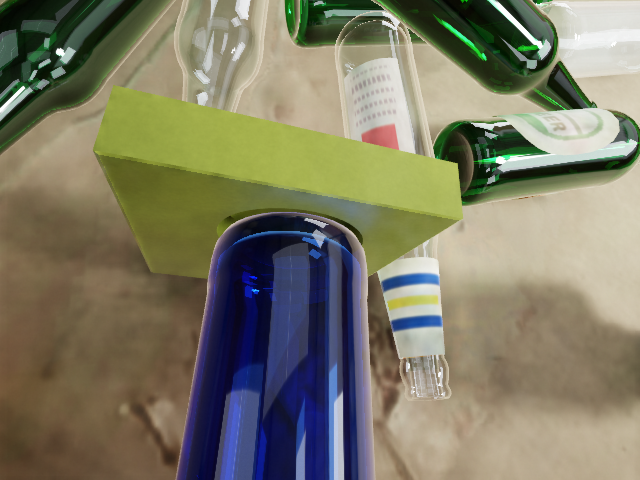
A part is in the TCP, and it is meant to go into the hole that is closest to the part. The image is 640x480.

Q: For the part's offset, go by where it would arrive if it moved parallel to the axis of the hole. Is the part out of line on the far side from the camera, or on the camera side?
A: On the camera side, 8.4 mm.
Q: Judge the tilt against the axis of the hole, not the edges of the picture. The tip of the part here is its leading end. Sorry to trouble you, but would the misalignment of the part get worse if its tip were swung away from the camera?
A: Yes
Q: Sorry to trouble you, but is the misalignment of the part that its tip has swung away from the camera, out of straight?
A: Yes
